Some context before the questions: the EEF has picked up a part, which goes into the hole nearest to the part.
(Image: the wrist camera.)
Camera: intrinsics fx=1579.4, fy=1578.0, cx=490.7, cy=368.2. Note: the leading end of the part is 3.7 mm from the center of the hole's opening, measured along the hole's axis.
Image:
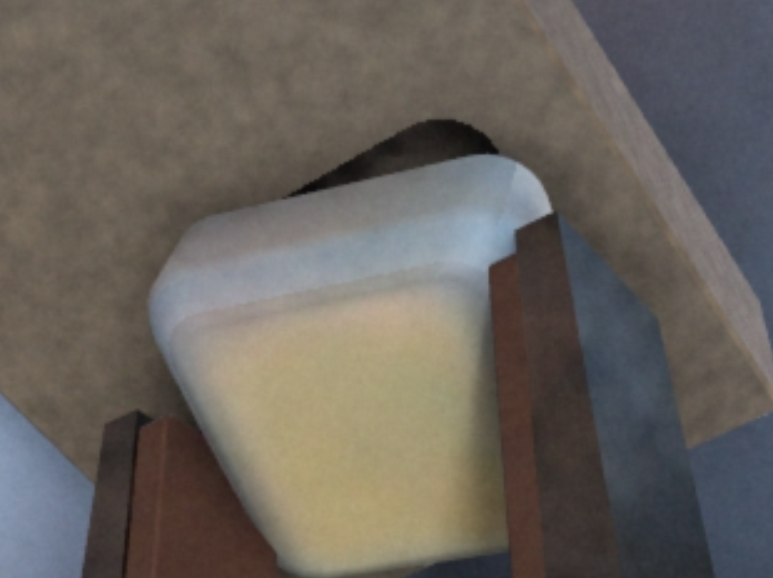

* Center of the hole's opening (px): [401, 336]
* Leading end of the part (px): [406, 345]
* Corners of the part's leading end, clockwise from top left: [161, 220], [531, 137], [638, 463], [303, 517]
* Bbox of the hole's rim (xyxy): [127, 97, 663, 531]
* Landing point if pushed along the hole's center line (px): [408, 320]
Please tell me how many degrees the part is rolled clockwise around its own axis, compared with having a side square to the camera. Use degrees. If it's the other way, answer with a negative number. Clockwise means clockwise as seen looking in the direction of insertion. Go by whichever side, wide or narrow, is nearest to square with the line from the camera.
-34.5
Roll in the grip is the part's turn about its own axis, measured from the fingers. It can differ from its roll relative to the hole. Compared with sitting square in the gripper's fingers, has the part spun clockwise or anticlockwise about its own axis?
Clockwise
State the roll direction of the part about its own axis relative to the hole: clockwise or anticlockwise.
Clockwise
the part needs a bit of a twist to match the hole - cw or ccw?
ccw
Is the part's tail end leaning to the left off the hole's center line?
Yes
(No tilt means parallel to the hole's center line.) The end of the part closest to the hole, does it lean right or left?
It leans right.
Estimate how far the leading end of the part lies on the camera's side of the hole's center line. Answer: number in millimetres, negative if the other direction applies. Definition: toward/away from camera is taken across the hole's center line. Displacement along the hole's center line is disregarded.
2
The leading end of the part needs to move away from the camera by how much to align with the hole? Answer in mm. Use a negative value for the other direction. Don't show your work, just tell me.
2
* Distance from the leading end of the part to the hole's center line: 2 mm
